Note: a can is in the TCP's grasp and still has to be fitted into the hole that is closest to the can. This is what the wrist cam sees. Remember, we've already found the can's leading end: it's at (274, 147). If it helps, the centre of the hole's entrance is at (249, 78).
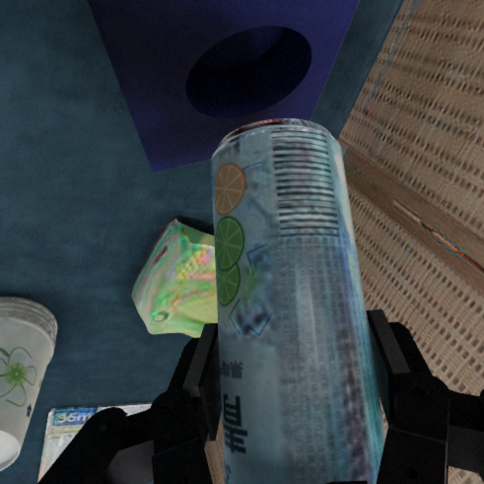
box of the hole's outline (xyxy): [185, 25, 311, 118]
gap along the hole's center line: 34 mm
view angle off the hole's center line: 55°
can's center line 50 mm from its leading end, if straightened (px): (315, 256)
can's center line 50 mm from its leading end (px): (285, 262)
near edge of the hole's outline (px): (233, 34)

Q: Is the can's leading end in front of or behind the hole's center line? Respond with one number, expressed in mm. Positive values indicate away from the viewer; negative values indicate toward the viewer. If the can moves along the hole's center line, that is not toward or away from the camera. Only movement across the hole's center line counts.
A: 4

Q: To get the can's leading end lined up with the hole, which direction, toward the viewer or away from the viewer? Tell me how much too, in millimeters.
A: toward, 4 mm

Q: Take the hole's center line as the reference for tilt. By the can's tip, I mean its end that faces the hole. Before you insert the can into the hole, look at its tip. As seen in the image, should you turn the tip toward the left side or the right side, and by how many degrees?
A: The left side, 14 degrees

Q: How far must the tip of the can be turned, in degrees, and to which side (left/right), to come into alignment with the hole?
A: 14 degrees, left
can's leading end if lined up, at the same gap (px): (274, 143)
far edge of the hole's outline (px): (261, 110)
